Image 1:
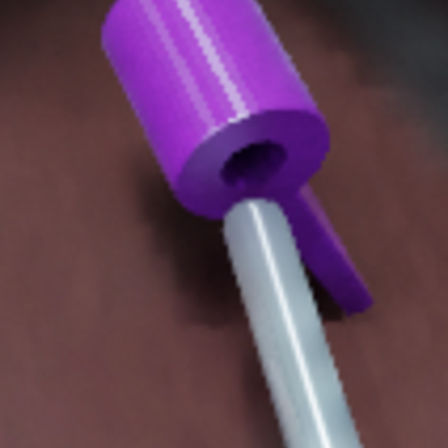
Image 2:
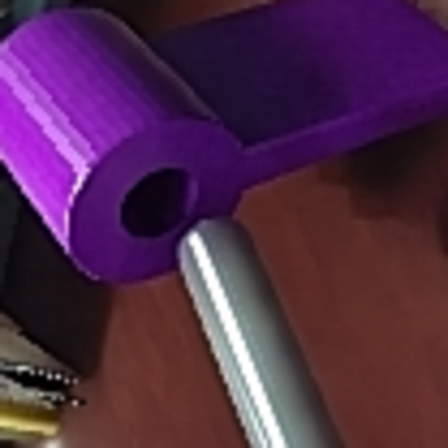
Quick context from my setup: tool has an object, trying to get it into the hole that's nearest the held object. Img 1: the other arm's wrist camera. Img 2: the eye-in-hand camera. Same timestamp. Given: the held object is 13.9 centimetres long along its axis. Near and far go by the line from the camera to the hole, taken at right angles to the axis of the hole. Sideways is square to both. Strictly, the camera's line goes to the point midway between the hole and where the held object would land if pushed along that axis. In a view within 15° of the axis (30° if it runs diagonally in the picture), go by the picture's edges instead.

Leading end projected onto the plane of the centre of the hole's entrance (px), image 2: [194, 215]
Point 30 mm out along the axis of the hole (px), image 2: [279, 349]
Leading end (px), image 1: [250, 213]
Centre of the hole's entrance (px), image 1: [253, 164]
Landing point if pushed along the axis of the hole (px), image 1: [240, 192]
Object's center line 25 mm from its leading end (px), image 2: [272, 382]
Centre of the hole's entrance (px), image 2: [159, 203]
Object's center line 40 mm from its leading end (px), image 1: [311, 408]

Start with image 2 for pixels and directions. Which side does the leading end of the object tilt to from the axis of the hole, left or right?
Right
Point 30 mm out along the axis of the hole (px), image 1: [333, 314]
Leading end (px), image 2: [209, 234]

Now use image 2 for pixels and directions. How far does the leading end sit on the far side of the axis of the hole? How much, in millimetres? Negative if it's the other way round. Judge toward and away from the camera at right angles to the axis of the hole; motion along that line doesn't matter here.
6

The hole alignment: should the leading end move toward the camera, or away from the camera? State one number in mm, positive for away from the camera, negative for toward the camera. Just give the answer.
-6

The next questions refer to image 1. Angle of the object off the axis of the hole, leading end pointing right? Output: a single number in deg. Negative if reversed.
7

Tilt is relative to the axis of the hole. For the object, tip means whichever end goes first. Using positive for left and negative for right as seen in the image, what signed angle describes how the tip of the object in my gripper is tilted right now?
-7°

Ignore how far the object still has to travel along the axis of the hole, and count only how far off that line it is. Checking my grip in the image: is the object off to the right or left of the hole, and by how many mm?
Left, 4 mm

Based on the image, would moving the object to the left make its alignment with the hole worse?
Yes
